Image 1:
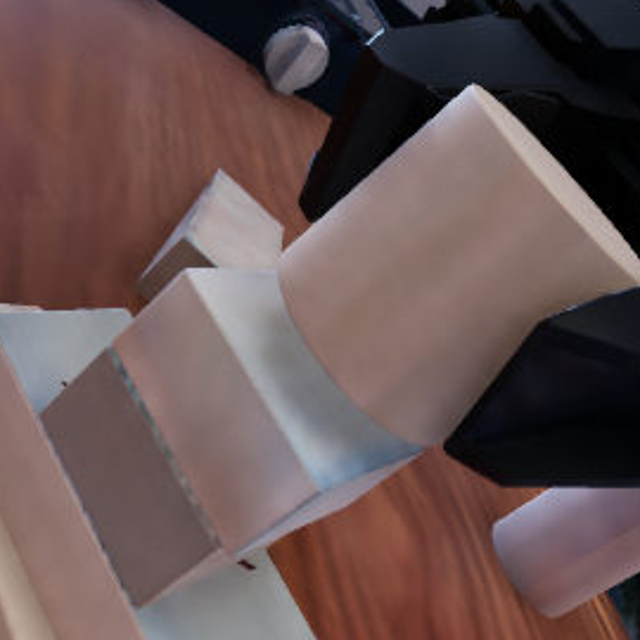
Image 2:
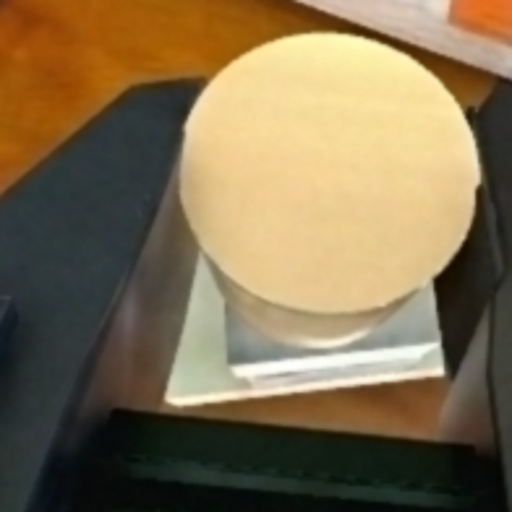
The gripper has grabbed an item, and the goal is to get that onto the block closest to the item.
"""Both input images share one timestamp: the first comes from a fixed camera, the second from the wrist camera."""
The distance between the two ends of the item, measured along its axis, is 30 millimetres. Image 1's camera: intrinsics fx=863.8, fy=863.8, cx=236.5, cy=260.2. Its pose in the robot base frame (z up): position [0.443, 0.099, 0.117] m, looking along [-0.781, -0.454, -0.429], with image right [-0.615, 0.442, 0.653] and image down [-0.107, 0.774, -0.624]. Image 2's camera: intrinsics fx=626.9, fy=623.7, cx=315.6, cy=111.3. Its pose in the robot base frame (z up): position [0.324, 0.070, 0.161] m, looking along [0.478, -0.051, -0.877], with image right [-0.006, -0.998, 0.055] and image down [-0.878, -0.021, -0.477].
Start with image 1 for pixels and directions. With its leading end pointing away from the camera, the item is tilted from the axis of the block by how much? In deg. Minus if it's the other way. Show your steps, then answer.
If it were straight, the item would be seen about 67° from end-on
It's seen about 70° from end-on
Its back end leans 70 - 67 = 3° away from the camera, so its leading end points toward the camera
So: -3
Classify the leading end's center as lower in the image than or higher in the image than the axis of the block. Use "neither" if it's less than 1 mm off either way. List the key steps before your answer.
Leading end at (362, 342), block at (313, 363)
Gap along the axis ≈ 7.3 mm
Pushed straight on, it lands at (321, 376)
Its miss has a component of 15.4 px down in the image
Scale that way ≈ 8.01 px/mm
Offset = 15.4 / 8.01 = 1.9 mm
So: Lower
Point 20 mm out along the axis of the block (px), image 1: (431, 264)
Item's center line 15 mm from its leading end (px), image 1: (458, 266)
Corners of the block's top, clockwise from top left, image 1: (183, 265), (306, 269), (429, 449), (322, 492)
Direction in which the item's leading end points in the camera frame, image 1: [-0.68, 0.62, 0.39]
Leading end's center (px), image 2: (313, 237)
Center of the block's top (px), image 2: (325, 251)
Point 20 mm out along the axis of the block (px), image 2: (336, 206)
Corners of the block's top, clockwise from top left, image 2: (218, 169), (407, 154), (445, 343), (225, 368)
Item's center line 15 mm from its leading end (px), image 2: (320, 204)
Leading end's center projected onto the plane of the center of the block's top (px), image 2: (311, 251)
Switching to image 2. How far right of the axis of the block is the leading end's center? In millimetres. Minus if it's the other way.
-2.0
